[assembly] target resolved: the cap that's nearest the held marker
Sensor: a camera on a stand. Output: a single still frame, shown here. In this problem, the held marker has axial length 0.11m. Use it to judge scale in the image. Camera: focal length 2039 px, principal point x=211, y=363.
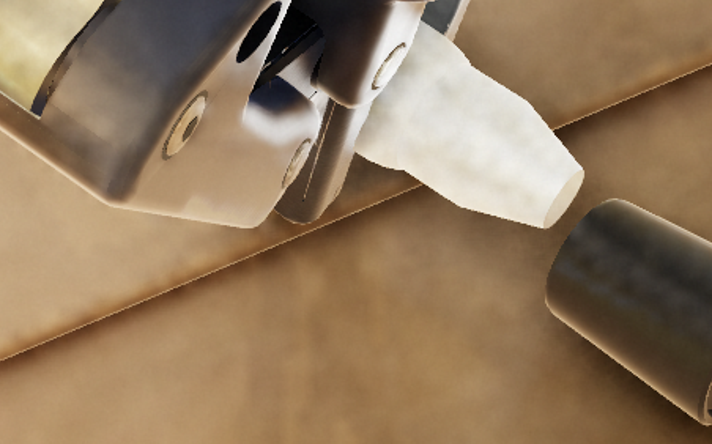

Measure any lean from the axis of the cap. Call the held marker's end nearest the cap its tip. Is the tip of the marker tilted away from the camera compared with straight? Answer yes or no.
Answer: yes
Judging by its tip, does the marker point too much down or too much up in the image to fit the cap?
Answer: down
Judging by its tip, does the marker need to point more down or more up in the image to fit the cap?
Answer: up
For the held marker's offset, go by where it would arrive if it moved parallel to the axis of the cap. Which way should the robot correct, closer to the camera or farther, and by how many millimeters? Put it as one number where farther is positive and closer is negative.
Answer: +2.9 mm
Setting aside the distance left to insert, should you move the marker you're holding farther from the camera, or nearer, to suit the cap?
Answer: Farther
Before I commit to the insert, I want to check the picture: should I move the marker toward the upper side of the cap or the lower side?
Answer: Move it toward the lower side in the picture.
